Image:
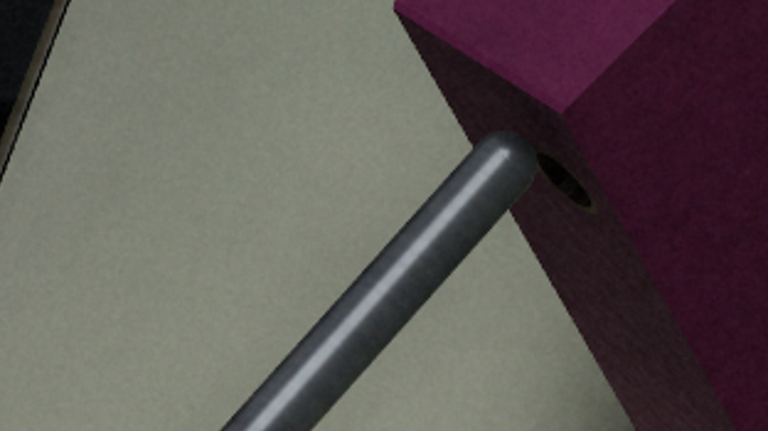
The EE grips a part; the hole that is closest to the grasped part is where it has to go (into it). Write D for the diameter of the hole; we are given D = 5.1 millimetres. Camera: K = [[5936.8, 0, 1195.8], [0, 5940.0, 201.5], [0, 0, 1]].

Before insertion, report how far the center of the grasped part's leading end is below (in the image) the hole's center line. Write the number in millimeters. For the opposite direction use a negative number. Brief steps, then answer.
Leading end at [525, 140], hole at [563, 180]
Gap along the axis ≈ 1.5 mm
Pushed straight in, it lands at [541, 124]
Its miss has a component of 55.3 px toward the top of the picture
Scale that way ≈ 15.09 px/mm
Offset = 55.3 / 15.09 = 3.7 mm
So: -3.7

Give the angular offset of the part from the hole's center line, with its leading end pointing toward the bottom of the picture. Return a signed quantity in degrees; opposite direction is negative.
-3

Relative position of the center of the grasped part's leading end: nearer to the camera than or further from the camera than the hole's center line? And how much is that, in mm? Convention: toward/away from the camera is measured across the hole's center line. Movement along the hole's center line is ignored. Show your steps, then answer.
Leading end at [525, 140], hole at [563, 180]
Gap along the axis ≈ 1.5 mm
Pushed straight in, it lands at [541, 124]
Its miss has a component of 23.7 px nearer to the camera
Scale that way ≈ 3.78 px/mm
Offset = 23.7 / 3.78 = 6.3 mm
So: nearer, 6.3 mm

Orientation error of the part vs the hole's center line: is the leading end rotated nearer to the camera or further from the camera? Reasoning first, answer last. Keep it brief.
If it were straight, the part would be seen about 76° from end-on
It's seen about 73° from end-on
Its back end leans 76 - 73 = 3° nearer to the camera, so its leading end points further from the camera
So: further
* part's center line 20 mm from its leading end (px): [328, 360]
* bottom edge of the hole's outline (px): [590, 207]
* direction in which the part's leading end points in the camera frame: [0.60, -0.72, 0.36]
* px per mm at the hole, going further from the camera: 3.7
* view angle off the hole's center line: 76°
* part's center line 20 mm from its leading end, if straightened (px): [311, 350]
